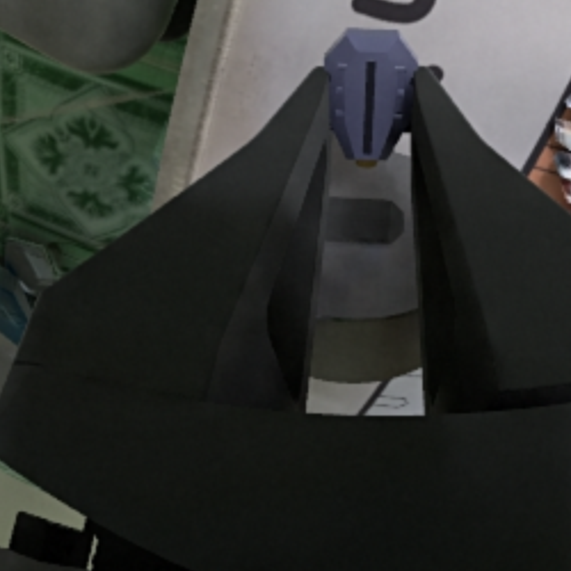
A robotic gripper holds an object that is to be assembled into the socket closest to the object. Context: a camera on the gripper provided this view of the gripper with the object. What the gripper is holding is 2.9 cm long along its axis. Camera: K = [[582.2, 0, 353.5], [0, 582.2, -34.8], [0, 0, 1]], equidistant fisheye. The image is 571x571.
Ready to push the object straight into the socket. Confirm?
Not yet. Tilt the object's tail end 5 deg towards the camera, pivoting on its leading end. Move the object 1.9 mm left and 2.7 mm away from the camera. Then guide it straight in.
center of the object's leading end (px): (366, 161)
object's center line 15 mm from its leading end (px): (369, 97)
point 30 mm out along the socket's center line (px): (359, 110)
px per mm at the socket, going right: 4.4
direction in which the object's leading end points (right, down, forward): [-0.03, 0.97, 0.22]
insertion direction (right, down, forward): [-0.03, 0.95, 0.30]
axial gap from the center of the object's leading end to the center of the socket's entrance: 19.0 mm
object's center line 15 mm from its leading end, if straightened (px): (369, 100)
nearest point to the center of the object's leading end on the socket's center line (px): (357, 154)
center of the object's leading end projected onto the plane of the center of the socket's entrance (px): (363, 227)
